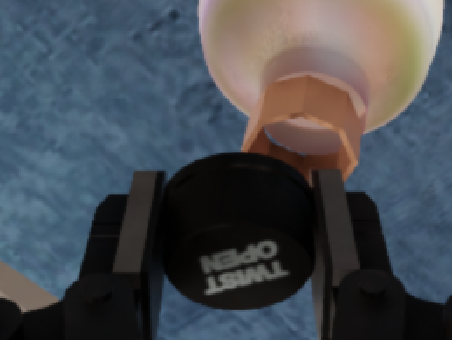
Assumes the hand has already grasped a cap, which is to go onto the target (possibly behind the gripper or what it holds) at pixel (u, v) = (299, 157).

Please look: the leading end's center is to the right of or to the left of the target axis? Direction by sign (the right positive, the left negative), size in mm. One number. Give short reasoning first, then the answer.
Leading end at (237, 203), target at (299, 157)
Gap along the axis ≈ 19.1 mm
Pushed straight on, it lands at (252, 144)
Its miss has a component of 48.9 px to the left
Scale that way ≈ 4.28 px/mm
Offset = 48.9 / 4.28 = 11.4 mm
So: -11.4

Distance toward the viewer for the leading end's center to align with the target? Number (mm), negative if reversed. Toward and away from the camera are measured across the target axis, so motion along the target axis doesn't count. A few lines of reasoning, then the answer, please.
Leading end at (237, 203), target at (299, 157)
Gap along the axis ≈ 19.1 mm
Pushed straight on, it lands at (252, 144)
Its miss has a component of 3.2 px toward the viewer
Scale that way ≈ 3.17 px/mm
Offset = 3.2 / 3.17 = 1.0 mm
So: -1.0

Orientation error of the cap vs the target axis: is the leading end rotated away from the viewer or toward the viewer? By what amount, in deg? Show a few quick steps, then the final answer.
If it were straight, the cap would be seen about 46° from end-on
It's seen about 51° from end-on
Its tail end leans 51 - 46 = 5° away from the viewer, so its leading end points toward the viewer
So: 5° toward

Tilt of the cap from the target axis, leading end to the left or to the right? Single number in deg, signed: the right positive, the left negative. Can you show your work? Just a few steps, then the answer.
Leading end at (237, 203)
10 mm back along its center line: (237, 241)
If it were straight, that would be at (229, 237)
The difference has a component of 8.7 px to the right
At about 4.8 px/mm, that's 8.7 / 4.8 = 1.8 mm
Its tail end leans asin(1.8 / 10) = 10° that way, so its leading end points to the left
So: -10
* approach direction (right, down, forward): [0.11, -0.55, 0.83]
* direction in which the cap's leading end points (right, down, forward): [-0.06, -0.63, 0.77]
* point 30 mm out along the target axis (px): (281, 255)
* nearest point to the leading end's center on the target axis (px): (288, 216)
